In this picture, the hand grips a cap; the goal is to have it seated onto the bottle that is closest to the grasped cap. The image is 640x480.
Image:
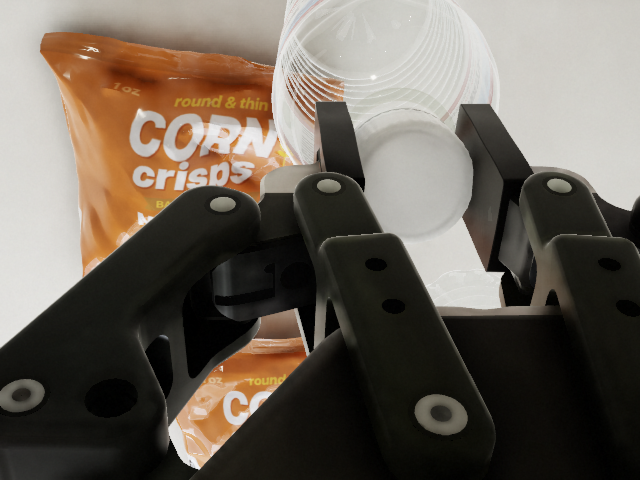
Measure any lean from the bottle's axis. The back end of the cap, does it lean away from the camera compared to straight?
No
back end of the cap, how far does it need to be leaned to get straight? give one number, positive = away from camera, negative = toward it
+7°
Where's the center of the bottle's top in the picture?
(397, 148)
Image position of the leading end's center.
(400, 167)
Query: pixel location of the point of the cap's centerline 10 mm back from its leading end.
(408, 179)
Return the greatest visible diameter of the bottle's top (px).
123 px
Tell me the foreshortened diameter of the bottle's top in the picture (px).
112 px
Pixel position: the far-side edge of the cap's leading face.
(415, 223)
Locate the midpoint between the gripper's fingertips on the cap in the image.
(397, 139)
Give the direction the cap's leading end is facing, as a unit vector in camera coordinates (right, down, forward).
[-0.06, -0.35, 0.93]
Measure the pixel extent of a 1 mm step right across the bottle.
4.1
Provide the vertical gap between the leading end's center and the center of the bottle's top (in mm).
11.7 mm
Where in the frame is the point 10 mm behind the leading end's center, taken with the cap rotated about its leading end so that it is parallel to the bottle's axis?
(405, 186)
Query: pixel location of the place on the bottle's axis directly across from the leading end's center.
(402, 167)
